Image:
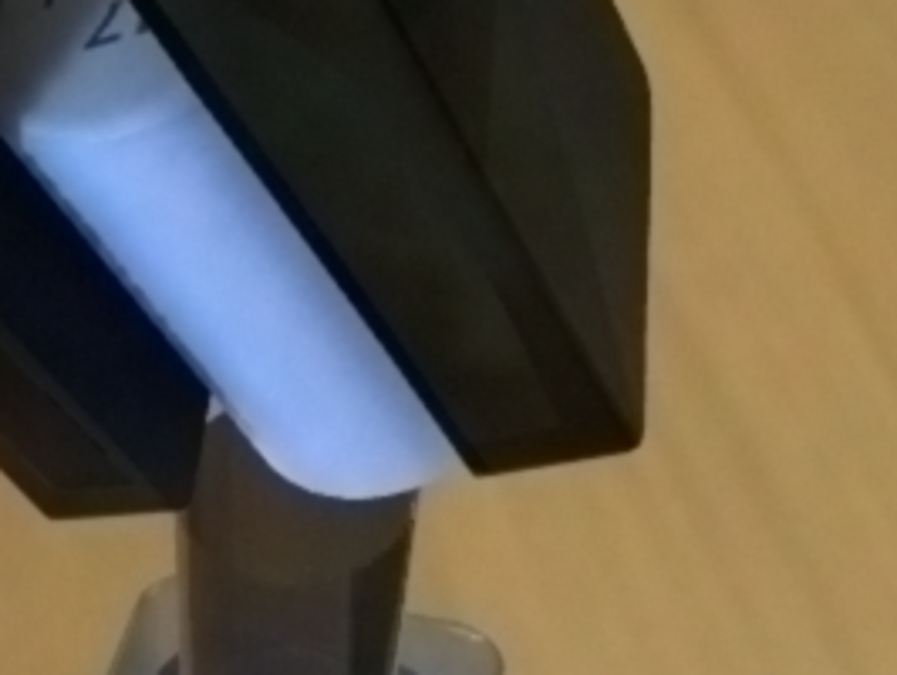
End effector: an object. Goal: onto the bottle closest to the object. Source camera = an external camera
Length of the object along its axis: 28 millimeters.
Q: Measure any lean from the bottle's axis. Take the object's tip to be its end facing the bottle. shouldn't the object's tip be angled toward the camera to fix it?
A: yes

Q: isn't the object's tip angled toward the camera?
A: no

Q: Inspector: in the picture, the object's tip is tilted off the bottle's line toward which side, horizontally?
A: Right

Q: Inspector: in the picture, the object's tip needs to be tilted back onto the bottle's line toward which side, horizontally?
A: Left

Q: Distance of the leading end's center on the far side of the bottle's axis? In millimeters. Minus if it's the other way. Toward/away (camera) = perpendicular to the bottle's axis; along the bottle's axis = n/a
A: 3.1

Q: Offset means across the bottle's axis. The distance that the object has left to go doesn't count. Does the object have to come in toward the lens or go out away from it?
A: in

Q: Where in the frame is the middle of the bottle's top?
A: [295, 483]

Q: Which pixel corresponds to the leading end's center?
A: [396, 353]

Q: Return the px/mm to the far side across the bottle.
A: 14.7

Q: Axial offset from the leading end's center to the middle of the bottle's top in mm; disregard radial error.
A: 7.0 mm

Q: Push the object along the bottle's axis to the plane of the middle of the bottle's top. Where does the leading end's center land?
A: [389, 443]

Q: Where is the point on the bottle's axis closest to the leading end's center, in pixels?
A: [298, 393]

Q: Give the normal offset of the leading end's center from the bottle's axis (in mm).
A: 5.8 mm
